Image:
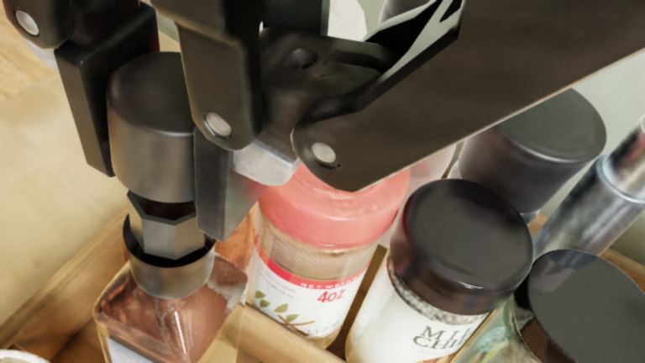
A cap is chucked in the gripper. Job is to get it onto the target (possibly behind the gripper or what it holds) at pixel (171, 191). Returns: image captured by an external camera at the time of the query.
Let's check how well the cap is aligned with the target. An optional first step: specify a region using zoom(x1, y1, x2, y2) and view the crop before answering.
zoom(10, 30, 310, 330)
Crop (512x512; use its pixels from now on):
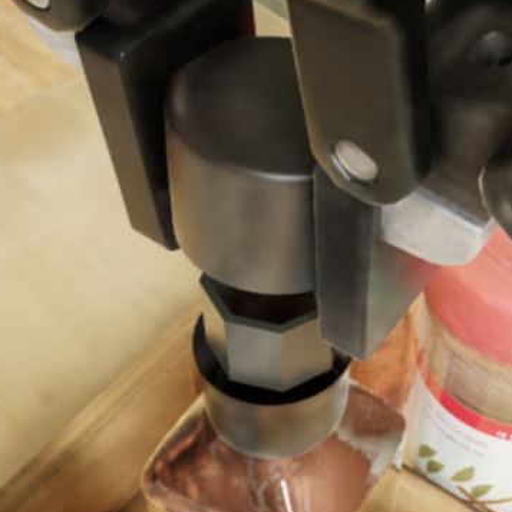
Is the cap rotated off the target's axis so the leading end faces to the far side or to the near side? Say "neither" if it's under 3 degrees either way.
Near side
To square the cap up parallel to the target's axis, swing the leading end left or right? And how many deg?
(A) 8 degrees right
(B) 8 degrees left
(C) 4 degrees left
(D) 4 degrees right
D
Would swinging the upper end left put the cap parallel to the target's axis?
Yes
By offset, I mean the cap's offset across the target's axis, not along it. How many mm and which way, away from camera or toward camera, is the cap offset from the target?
5.8 mm toward the camera.
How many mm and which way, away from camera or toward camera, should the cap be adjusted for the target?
5.8 mm away from the camera.
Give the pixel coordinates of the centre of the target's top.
(275, 274)
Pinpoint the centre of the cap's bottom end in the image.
(277, 220)
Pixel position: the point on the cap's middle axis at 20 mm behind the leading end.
(284, 100)
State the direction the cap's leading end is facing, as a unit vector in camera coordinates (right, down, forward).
[-0.23, 0.68, 0.70]
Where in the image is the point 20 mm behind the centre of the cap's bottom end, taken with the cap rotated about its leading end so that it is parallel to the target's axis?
(274, 106)
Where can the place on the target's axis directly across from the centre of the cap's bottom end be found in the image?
(272, 188)
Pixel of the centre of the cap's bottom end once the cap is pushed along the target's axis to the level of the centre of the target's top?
(280, 305)
